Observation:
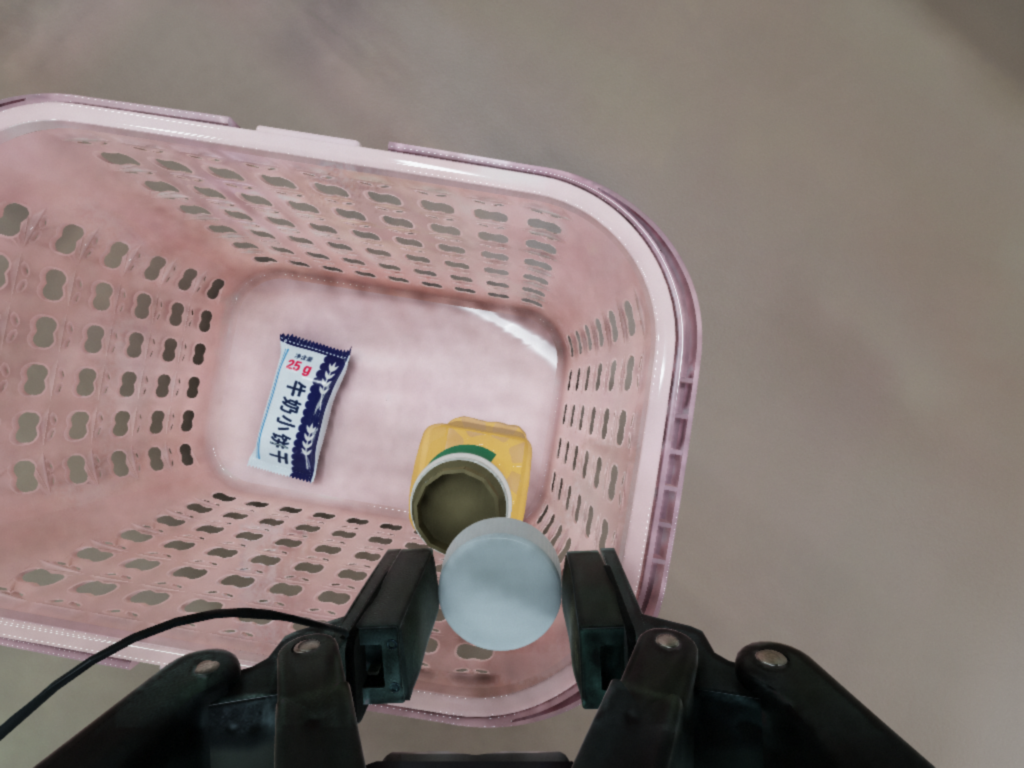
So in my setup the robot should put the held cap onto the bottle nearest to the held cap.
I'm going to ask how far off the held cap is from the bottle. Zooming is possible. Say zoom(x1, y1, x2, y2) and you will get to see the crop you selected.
zoom(370, 390, 700, 720)
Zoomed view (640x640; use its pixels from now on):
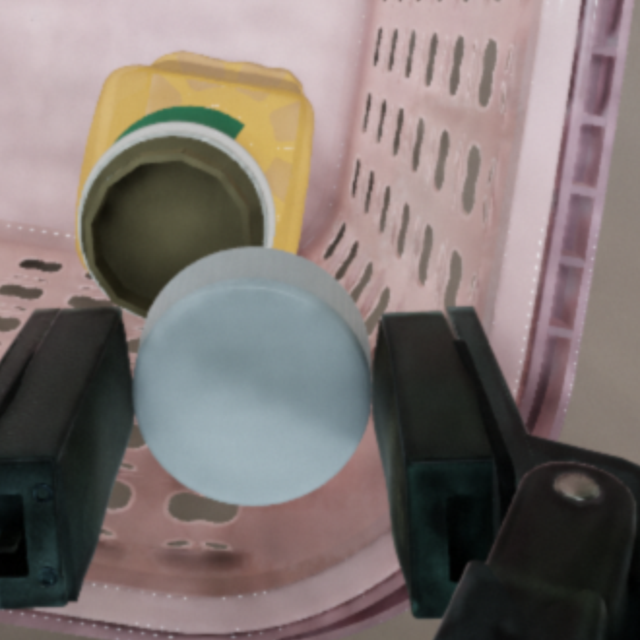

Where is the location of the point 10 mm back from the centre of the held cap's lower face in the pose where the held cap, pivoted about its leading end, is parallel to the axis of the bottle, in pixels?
(252, 378)

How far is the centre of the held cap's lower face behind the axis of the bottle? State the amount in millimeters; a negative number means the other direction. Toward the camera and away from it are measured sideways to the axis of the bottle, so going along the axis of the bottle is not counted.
8.5

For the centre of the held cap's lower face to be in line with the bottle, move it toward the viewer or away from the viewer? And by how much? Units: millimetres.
8.5 mm toward

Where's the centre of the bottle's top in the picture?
(167, 237)

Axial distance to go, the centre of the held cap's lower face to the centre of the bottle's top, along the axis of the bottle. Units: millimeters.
Hard to tell from nearly end-on: about 19 to 40 mm. A look from the side would help.

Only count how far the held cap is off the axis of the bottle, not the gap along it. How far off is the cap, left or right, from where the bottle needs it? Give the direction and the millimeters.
21.2 mm right

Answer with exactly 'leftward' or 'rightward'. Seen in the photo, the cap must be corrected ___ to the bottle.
leftward

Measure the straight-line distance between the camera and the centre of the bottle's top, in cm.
19.9 cm

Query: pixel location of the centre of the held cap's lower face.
(254, 356)

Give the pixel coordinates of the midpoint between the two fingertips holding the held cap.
(255, 358)

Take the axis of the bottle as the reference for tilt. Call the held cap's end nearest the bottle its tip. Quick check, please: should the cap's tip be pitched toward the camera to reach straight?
No

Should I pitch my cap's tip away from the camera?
Yes.

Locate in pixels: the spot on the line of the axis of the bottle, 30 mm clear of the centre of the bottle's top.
(145, 278)

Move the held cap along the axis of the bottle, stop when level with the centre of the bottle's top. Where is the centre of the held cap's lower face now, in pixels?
(259, 309)

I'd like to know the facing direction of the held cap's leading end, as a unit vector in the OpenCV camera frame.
[0.02, -0.12, 0.99]
